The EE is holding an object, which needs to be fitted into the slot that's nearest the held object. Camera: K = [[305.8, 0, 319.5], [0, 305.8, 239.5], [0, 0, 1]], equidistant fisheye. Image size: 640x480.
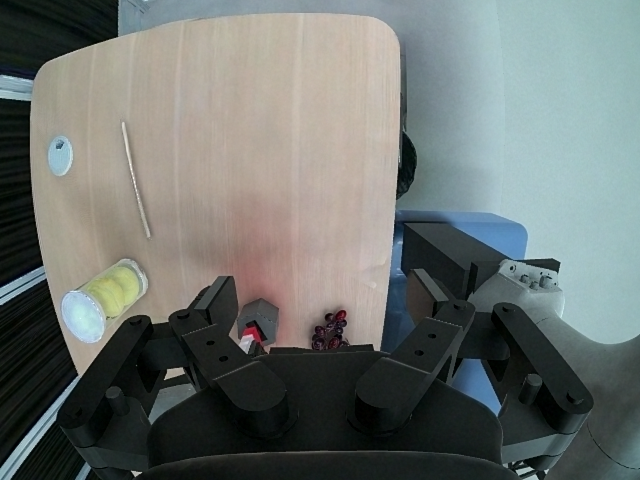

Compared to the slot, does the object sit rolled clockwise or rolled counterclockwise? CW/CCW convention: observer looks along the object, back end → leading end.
Clockwise

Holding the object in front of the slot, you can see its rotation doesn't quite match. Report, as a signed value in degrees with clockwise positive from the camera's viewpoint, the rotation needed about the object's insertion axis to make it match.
-8 degrees

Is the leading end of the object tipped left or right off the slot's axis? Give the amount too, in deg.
3 deg right

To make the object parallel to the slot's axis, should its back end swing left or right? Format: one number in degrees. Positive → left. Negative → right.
-3

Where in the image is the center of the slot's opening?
[256, 331]

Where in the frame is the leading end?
[254, 338]

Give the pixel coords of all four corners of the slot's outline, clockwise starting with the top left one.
[244, 323], [255, 319], [268, 339], [257, 343]

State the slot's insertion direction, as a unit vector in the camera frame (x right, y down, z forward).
[-0.02, -0.26, 0.96]

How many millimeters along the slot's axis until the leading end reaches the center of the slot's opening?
Can't tell exactly from this far: roughly 0 to 37 mm. A closer look would help.

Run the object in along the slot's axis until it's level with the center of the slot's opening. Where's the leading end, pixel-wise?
[256, 333]
